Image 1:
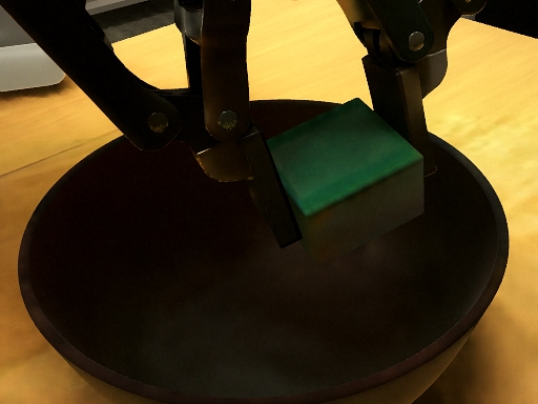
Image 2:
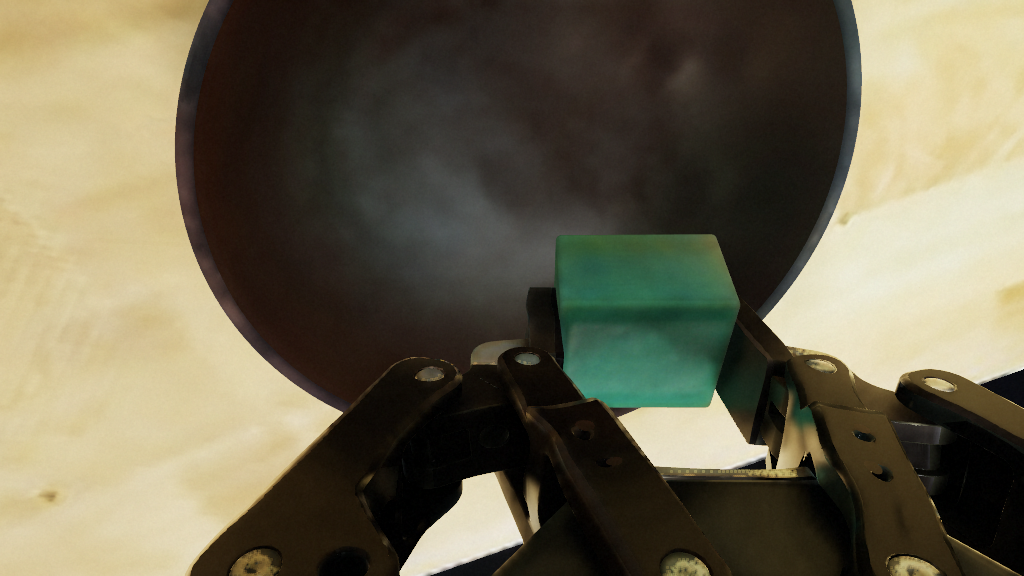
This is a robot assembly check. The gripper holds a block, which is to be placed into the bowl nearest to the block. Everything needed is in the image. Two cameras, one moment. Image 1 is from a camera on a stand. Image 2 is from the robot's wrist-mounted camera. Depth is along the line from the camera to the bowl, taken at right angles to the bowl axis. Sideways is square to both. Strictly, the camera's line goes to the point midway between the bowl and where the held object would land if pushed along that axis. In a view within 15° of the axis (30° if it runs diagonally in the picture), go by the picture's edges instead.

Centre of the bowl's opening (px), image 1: (260, 206)
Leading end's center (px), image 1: (343, 206)
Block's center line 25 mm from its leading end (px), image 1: (334, 151)
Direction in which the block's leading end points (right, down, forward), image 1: [0.20, 0.67, 0.72]
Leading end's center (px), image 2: (627, 287)
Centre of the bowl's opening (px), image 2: (546, 210)
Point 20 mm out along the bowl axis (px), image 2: (566, 252)
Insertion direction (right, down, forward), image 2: [-0.19, -0.57, 0.80]
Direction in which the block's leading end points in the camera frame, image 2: [0.01, -0.67, 0.75]
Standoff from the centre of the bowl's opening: 6.9 mm
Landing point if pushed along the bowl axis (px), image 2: (619, 273)
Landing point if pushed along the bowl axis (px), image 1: (343, 222)
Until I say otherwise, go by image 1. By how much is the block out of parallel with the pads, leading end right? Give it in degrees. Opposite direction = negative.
0
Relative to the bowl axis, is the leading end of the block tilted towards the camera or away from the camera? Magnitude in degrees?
Away, 11°
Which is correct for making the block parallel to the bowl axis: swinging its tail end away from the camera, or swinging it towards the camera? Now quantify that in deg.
Away, 11°
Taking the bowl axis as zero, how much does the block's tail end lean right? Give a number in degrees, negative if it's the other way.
-8
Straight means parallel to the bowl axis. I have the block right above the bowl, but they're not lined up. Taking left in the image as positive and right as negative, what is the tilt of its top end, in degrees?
8°
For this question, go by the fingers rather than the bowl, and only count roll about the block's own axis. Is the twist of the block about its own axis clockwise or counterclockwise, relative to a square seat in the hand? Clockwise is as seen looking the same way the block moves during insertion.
Counterclockwise
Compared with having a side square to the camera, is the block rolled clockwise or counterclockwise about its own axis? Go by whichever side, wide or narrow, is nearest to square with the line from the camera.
Counterclockwise
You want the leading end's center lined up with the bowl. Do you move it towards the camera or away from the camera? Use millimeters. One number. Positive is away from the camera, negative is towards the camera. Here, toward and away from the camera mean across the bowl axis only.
11.1
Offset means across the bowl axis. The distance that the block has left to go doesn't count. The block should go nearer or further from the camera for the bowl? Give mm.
Further, 11.1 mm.
